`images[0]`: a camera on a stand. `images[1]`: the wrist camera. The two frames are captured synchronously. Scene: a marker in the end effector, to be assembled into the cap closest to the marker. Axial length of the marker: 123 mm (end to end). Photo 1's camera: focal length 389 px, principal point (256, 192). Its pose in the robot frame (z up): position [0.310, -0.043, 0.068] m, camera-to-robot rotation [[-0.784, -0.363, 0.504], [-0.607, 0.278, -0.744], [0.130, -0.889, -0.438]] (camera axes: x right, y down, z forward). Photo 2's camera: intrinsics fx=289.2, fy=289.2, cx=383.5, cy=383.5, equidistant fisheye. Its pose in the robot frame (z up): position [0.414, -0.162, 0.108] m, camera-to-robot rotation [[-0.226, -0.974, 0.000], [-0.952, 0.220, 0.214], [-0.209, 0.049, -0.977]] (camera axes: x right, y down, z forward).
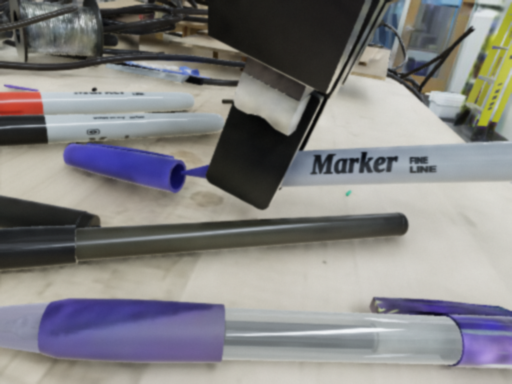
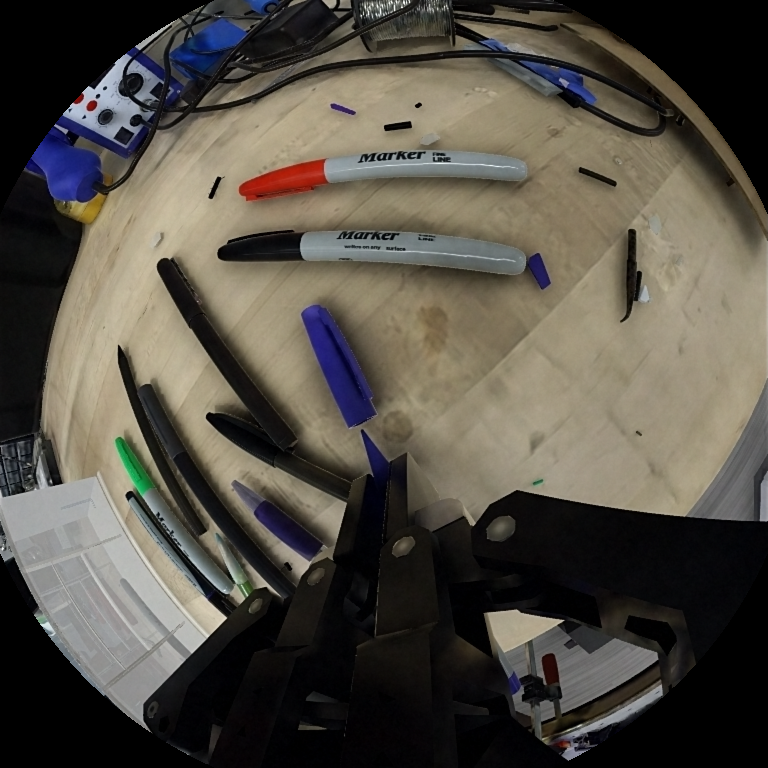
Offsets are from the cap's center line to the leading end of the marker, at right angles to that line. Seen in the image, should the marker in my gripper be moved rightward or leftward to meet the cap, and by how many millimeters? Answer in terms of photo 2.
Rightward, 2 mm

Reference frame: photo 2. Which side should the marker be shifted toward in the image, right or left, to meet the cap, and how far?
Right, 2 mm

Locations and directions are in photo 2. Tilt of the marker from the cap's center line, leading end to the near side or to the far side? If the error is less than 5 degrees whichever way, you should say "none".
far side

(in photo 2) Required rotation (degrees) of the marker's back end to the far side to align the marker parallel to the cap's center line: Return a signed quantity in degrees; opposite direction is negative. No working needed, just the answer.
+12

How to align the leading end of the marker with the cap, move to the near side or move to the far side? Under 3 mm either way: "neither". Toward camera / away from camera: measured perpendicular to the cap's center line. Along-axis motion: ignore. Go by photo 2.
neither

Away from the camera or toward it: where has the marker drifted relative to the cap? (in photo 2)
Toward it
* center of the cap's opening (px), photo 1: (177, 176)
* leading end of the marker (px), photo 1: (181, 173)
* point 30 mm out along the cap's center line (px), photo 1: (256, 192)
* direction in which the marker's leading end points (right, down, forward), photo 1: [-0.94, 0.02, 0.33]
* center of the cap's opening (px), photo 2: (363, 421)
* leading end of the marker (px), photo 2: (361, 429)
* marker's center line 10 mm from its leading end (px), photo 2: (374, 454)
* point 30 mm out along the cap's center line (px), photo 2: (400, 495)
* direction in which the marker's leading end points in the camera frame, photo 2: [-0.46, -0.82, 0.35]
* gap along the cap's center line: 2 mm
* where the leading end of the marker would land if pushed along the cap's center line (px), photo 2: (358, 423)
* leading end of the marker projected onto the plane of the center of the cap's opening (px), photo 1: (175, 171)
